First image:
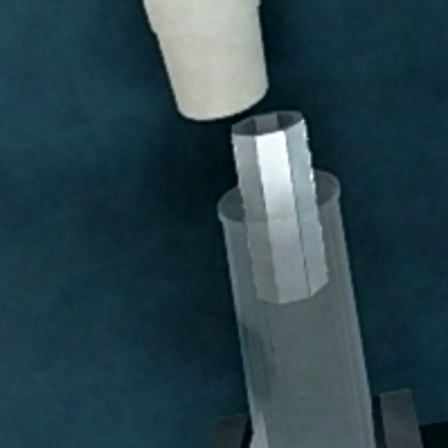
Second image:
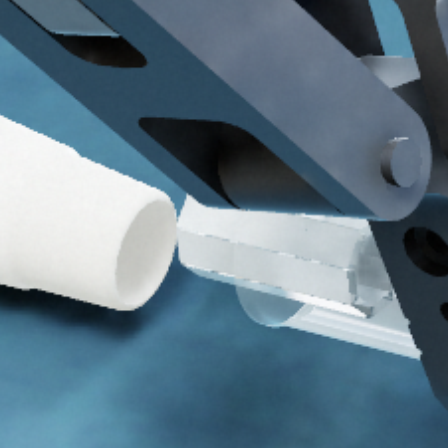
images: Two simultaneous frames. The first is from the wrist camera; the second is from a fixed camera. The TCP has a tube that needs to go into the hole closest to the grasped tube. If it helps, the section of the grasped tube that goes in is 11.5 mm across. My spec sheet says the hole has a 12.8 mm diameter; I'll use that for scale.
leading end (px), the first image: [267, 123]
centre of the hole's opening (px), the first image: [224, 99]
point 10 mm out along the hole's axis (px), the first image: [236, 158]
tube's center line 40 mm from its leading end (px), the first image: [307, 386]
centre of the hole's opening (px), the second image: [145, 252]
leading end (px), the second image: [207, 224]
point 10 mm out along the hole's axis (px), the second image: [217, 277]
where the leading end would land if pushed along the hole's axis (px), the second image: [174, 213]
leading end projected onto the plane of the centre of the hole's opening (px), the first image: [261, 95]

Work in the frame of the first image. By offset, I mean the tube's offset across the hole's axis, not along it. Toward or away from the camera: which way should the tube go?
Away from the camera

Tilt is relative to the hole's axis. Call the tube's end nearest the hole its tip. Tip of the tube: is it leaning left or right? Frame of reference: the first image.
Right.

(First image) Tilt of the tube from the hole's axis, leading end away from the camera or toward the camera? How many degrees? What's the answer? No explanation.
away, 8 degrees

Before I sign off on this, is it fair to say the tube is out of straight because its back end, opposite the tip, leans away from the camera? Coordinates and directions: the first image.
No

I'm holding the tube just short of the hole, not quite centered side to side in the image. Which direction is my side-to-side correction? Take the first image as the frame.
Leftward.

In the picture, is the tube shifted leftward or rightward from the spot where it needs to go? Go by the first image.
It's shifted rightward.

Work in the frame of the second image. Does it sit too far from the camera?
Yes.

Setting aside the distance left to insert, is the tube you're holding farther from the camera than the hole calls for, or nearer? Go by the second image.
Farther
